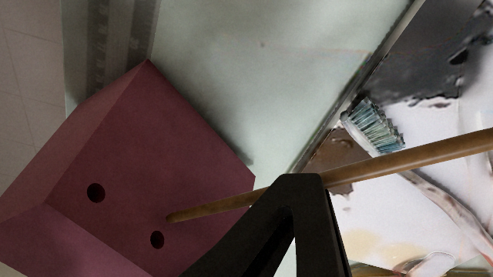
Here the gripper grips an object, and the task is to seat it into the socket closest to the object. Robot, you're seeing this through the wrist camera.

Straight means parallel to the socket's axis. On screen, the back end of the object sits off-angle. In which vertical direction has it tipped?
Down
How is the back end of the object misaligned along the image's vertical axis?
Tilted down
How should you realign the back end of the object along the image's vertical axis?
Tilt it up
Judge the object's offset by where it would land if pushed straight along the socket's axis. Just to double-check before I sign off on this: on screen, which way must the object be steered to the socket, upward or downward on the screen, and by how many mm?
Downward, 6.4 mm
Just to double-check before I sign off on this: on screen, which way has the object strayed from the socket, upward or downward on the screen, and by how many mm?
Upward, 6.4 mm
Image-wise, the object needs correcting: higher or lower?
Lower
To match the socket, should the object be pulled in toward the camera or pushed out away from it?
Pulled in
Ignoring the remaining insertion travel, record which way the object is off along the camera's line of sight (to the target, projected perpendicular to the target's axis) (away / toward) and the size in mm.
Away, 6.1 mm
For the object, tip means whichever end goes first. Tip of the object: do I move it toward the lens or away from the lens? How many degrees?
Away from the lens, 9°
